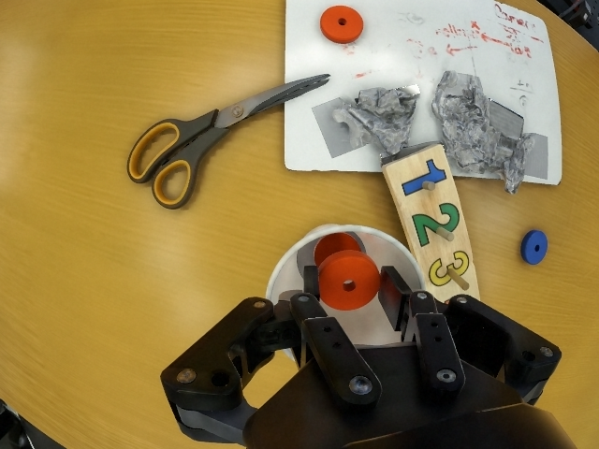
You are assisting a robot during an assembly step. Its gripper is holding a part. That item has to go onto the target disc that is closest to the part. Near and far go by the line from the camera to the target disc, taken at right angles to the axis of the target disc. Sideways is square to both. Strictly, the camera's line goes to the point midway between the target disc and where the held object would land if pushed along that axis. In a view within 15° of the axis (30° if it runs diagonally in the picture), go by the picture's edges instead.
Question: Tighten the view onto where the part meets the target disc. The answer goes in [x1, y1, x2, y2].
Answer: [270, 220, 390, 340]
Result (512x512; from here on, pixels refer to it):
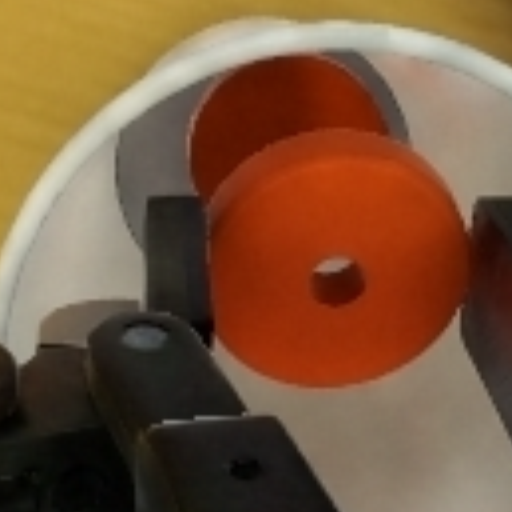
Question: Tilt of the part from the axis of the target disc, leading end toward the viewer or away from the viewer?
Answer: toward
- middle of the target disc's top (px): (290,157)
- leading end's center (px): (328,244)
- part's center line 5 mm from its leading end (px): (333,263)
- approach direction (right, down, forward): [0.02, -0.15, 0.99]
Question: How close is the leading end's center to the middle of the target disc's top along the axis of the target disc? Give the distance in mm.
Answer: Can't tell exactly from this far: about 34 to 58 mm. A closer look would settle it.
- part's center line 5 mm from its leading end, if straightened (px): (333,256)
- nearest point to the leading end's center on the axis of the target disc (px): (332,258)
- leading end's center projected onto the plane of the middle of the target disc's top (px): (287,146)
